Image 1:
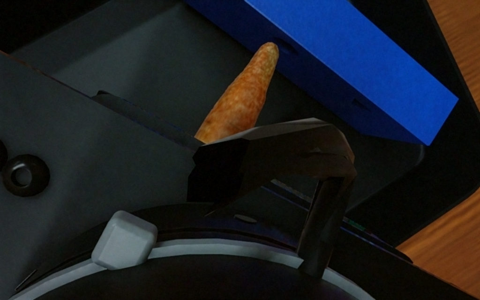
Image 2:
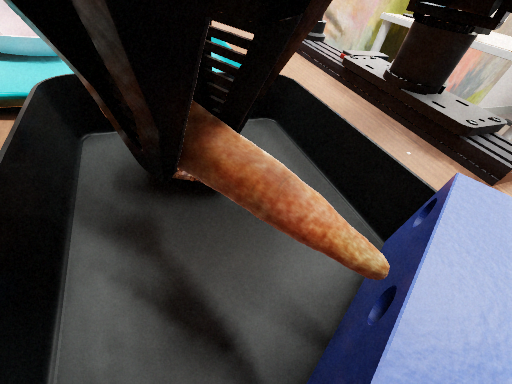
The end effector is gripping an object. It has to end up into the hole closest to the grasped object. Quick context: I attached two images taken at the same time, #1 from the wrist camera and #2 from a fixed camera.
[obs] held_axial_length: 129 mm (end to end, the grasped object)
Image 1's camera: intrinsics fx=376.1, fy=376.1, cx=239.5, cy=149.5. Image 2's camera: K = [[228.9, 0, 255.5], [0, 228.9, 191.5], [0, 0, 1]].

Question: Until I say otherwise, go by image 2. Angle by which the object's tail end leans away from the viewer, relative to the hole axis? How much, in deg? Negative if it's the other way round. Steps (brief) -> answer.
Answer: If it were straight, the object would be seen about 79° from end-on
It's seen about 72° from end-on
Its tail end leans 79 - 72 = 7° toward the viewer, so its leading end points away from the viewer
So: -7
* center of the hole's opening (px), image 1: (284, 46)
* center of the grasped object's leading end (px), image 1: (274, 43)
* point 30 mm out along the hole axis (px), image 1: (246, 106)
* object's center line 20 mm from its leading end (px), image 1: (251, 86)
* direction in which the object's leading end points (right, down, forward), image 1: [0.46, -0.89, 0.09]
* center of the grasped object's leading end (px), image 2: (387, 275)
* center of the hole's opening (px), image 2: (381, 304)
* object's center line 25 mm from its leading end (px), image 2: (313, 223)
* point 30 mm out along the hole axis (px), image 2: (295, 240)
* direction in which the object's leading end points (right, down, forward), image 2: [0.79, 0.55, -0.28]
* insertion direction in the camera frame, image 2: [0.75, 0.53, -0.39]
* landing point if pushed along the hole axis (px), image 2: (398, 283)
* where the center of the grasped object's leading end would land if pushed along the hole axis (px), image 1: (278, 36)
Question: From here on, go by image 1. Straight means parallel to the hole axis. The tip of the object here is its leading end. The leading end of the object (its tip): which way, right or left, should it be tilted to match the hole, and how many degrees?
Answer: Right, 5°
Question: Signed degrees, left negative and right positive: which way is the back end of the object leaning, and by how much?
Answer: +5°
